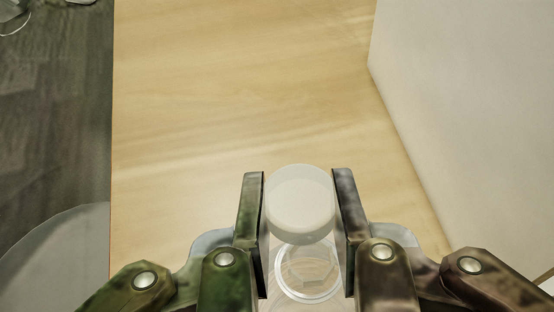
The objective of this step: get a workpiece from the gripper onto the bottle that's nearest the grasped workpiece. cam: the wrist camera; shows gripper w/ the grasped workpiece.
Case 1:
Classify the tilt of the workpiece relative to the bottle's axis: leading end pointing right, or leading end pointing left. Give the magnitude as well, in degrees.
right, 0.6 degrees
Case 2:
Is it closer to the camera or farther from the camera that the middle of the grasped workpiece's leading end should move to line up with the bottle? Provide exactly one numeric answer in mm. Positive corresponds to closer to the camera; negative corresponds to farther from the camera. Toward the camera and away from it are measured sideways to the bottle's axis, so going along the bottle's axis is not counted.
4.7
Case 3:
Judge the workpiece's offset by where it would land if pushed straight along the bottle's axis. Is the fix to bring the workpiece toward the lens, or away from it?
Toward the lens, 4.7 mm.
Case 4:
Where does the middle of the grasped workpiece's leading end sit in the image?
(300, 210)
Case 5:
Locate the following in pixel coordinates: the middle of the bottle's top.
(310, 257)
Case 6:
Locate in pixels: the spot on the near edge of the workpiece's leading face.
(300, 245)
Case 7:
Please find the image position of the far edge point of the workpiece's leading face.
(300, 178)
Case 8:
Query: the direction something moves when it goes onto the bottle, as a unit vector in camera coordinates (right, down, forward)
[0.06, 0.55, 0.83]
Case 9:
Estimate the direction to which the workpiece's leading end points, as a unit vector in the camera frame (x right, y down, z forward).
[0.07, 0.56, 0.82]
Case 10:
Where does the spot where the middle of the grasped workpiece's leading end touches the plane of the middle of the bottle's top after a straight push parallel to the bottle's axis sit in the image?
(301, 246)
